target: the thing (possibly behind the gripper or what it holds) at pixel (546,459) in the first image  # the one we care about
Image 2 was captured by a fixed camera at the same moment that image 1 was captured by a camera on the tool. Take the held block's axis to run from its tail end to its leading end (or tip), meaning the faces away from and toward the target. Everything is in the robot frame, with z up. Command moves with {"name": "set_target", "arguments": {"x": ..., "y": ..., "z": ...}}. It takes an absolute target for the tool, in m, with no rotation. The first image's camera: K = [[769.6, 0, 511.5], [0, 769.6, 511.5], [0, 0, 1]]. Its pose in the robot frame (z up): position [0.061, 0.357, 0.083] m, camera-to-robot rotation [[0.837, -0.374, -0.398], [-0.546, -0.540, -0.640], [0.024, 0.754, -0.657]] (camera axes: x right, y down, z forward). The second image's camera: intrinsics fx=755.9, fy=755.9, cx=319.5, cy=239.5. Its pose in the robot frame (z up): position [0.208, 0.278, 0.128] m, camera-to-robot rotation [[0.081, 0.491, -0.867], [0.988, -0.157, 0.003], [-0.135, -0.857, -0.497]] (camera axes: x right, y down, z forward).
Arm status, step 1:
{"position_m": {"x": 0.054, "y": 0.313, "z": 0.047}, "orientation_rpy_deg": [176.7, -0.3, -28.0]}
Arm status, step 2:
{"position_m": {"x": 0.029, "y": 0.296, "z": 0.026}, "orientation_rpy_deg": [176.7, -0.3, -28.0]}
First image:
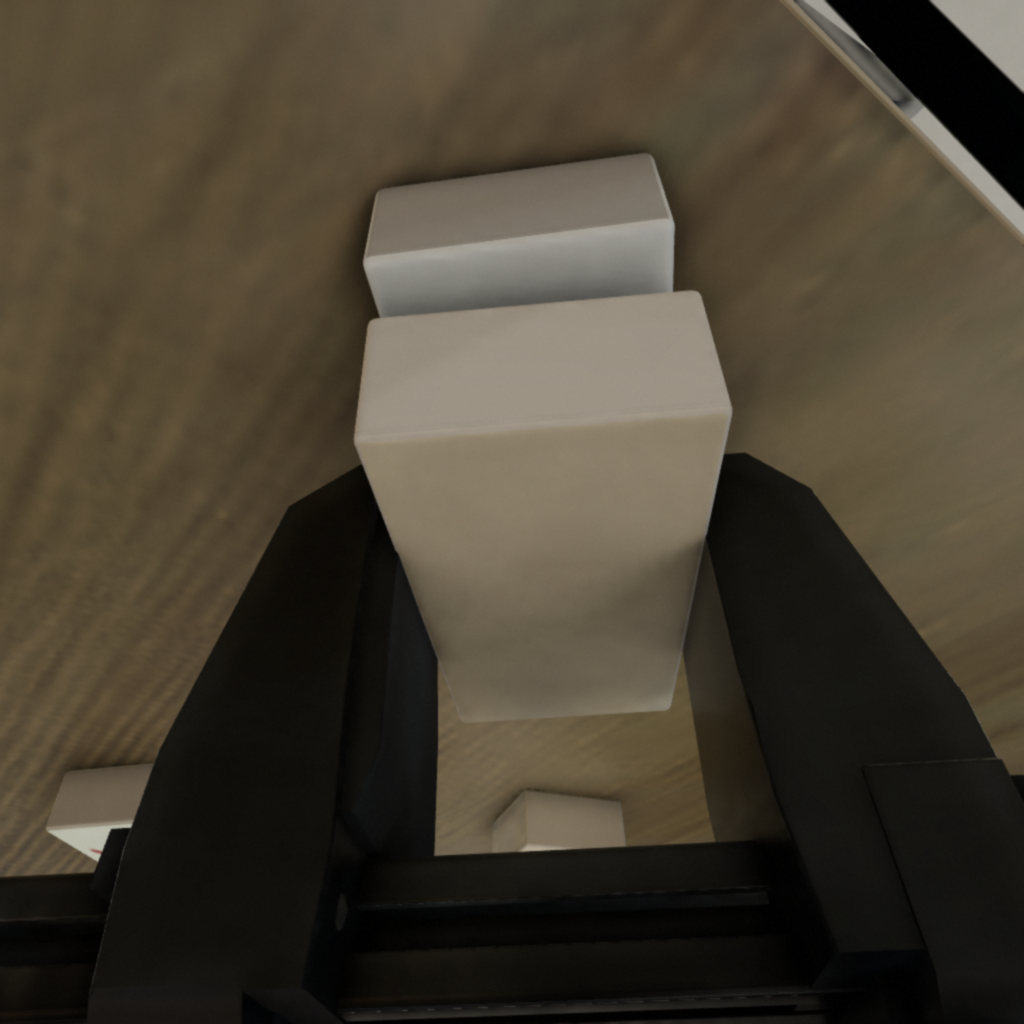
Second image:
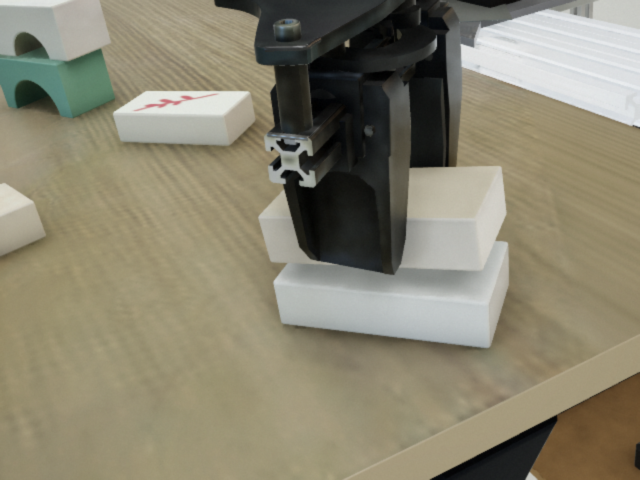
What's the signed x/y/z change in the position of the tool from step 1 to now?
{"x": -0.025, "y": -0.017, "z": -0.021}

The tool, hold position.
{"name": "set_target", "arguments": {"x": 0.029, "y": 0.296, "z": 0.026}}

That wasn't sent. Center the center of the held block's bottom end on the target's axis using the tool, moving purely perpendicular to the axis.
{"name": "set_target", "arguments": {"x": 0.029, "y": 0.296, "z": 0.026}}
